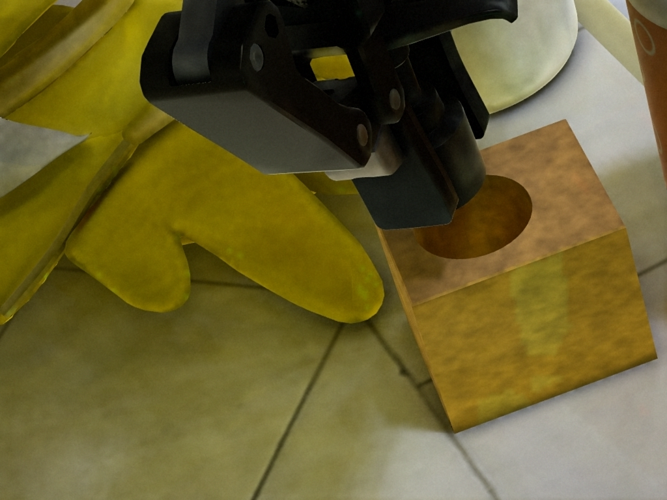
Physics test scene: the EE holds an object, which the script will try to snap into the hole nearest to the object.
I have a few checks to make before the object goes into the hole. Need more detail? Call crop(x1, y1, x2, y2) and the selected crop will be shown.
crop(330, 50, 620, 340)
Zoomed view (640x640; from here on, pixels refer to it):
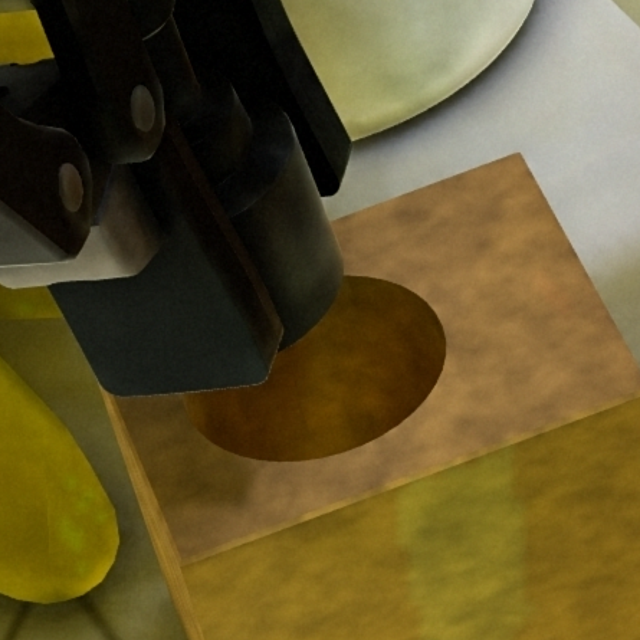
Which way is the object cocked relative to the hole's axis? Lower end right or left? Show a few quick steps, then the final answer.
Lower end at (235, 292)
10 mm back along its center line: (210, 232)
If it were straight, that would be at (215, 229)
The difference has a component of 5.9 px left
At about 8.68 px/mm, that's 5.9 / 8.68 = 0.7 mm
Its tail end leans asin(0.7 / 10) = 4° that way, so its lower end points right
=> Right
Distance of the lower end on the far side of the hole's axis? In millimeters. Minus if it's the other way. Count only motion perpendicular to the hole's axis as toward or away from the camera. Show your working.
Lower end at (235, 292), hole at (313, 366)
Gap along the axis ≈ 16.2 mm
Pushed straight in, it lands at (266, 393)
Its miss has a component of 11.6 px toward the camera
Scale that way ≈ 5.48 px/mm
Offset = 11.6 / 5.48 = 2.1 mm
=> -2.1
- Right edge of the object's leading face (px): (344, 253)
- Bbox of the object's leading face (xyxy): [126, 212, 345, 375]
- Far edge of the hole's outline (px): (287, 283)
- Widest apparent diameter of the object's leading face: 229 px
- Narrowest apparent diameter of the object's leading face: 150 px
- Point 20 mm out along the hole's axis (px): (275, 242)
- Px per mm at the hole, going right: 8.4
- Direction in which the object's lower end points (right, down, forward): [0.32, 0.68, 0.66]
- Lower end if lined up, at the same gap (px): (283, 266)
